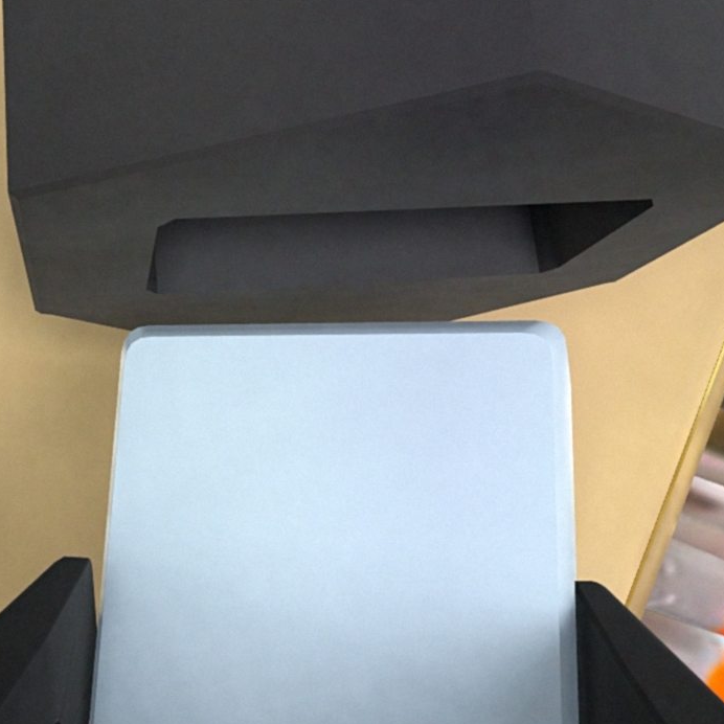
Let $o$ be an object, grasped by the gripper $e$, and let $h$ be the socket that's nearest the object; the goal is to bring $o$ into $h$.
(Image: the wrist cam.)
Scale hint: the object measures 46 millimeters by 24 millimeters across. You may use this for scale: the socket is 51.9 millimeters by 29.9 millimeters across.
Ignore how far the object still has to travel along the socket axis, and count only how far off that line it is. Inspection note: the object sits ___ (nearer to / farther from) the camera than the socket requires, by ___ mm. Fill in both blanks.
Farther from, 1.2 mm
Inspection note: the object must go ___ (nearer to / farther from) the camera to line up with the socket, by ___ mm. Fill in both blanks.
Nearer to, 1.2 mm
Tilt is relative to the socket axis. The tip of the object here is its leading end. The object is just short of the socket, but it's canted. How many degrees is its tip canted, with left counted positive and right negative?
-8°
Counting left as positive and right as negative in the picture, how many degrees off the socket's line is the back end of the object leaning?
8°
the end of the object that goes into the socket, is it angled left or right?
right
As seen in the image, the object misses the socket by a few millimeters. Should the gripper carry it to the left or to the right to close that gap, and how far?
To the right, 4.7 mm
